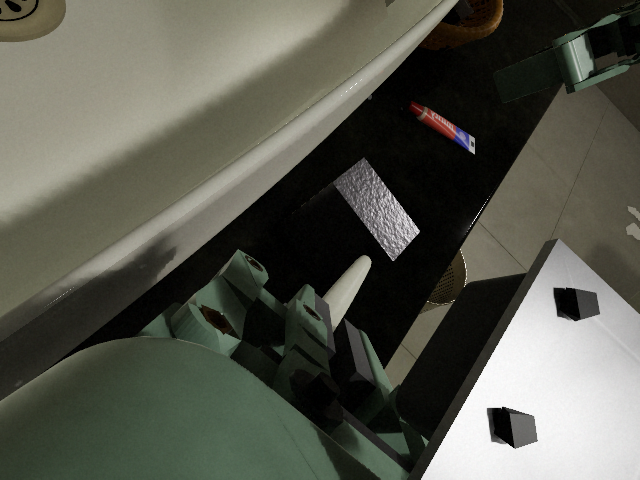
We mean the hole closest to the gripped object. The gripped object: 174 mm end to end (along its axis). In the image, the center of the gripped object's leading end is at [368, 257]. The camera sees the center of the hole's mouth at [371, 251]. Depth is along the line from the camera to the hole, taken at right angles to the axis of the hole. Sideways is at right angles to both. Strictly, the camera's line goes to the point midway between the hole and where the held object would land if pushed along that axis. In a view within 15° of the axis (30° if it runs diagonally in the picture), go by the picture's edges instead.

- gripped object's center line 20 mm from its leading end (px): [350, 282]
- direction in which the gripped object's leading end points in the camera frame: [0.48, -0.54, 0.69]
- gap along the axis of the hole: 8.9 mm
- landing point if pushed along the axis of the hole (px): [377, 247]
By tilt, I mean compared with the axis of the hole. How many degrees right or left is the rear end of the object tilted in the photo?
5.7° right.
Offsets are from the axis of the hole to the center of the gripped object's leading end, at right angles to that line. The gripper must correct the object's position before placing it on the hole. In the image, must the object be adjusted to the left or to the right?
To the left
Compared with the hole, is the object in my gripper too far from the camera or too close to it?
It's too close to the camera.
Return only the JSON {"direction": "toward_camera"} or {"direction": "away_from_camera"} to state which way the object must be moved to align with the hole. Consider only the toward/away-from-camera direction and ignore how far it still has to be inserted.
{"direction": "away_from_camera"}
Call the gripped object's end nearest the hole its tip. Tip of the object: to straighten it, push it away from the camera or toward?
Toward
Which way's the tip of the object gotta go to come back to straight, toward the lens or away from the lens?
Toward
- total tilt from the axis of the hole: 9.8 degrees
